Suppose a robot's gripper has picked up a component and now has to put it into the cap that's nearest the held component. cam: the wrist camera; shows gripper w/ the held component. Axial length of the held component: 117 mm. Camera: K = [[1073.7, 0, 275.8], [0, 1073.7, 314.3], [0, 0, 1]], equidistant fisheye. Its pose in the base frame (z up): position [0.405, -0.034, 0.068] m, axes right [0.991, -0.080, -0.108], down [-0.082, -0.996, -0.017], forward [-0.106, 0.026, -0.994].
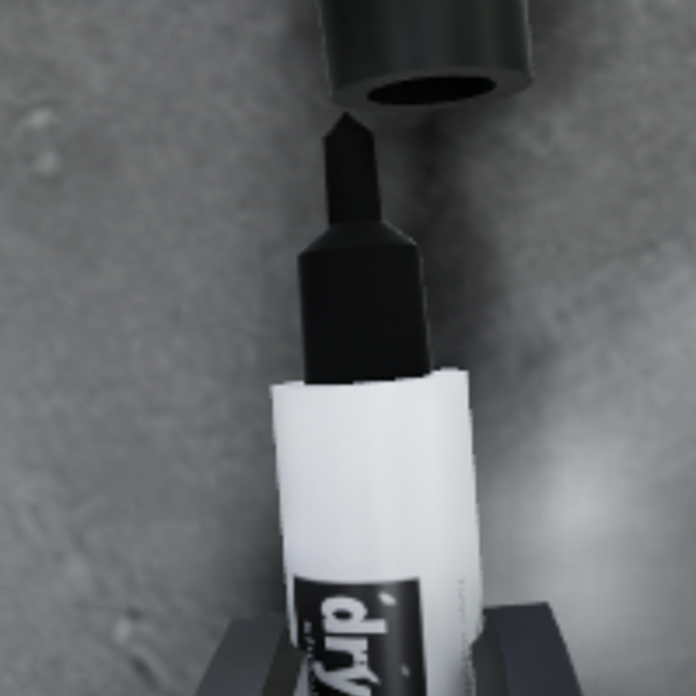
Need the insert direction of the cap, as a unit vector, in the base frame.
[0.00, 1.00, 0.02]

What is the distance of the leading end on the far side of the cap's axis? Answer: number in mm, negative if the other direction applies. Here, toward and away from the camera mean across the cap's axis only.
-2

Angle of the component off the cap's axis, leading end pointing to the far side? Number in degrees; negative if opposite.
0

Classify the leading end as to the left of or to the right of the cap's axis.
left

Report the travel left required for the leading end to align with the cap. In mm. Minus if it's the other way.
-7

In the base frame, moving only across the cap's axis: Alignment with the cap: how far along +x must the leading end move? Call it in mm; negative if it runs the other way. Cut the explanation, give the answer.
7

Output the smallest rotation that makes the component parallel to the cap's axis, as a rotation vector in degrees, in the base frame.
[0, 0, 0]

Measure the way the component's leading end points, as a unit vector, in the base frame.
[0.00, 1.00, 0.01]

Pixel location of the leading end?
(345,111)

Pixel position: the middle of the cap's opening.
(431,91)

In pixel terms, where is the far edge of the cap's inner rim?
(430,103)

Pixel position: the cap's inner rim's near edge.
(432,76)

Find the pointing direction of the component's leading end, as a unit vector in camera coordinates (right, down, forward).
[-0.08, -1.00, 0.01]

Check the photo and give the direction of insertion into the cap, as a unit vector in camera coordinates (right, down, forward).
[-0.08, -1.00, 0.01]

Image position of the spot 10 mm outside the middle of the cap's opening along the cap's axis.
(443,214)

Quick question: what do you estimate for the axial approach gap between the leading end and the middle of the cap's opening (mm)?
1 mm

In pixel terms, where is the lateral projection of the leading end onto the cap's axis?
(433,107)

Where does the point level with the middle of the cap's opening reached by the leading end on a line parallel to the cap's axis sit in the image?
(344,94)

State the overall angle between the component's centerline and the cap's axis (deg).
0°
